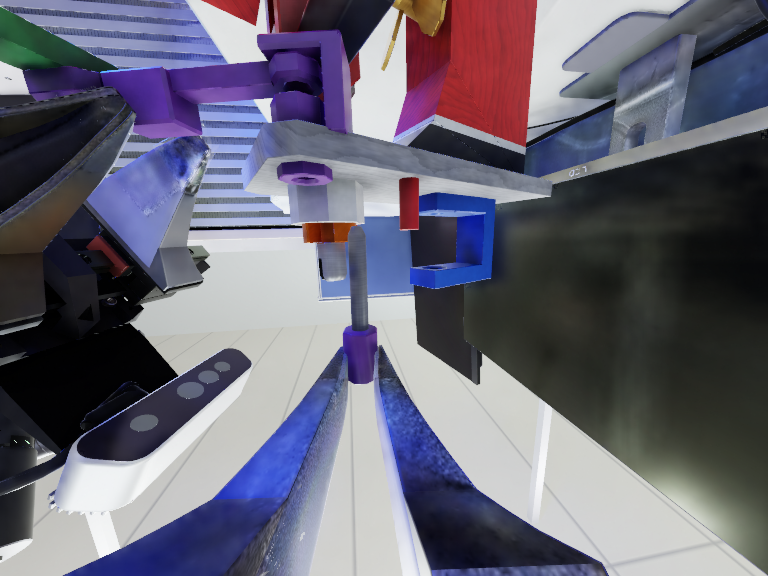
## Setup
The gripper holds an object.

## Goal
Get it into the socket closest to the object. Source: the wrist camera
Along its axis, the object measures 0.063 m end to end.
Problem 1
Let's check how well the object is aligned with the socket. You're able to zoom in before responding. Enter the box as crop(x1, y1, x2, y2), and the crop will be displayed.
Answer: crop(250, 130, 460, 340)
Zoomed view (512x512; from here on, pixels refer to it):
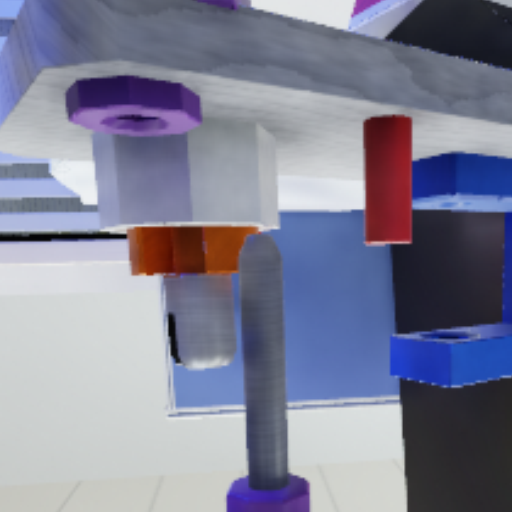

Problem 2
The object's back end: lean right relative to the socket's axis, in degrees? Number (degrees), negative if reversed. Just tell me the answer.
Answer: -1
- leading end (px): (259, 234)
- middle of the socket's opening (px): (136, 123)
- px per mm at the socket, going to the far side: 1.7
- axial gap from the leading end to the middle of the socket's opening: 16.7 mm
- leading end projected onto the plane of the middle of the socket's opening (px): (254, 121)
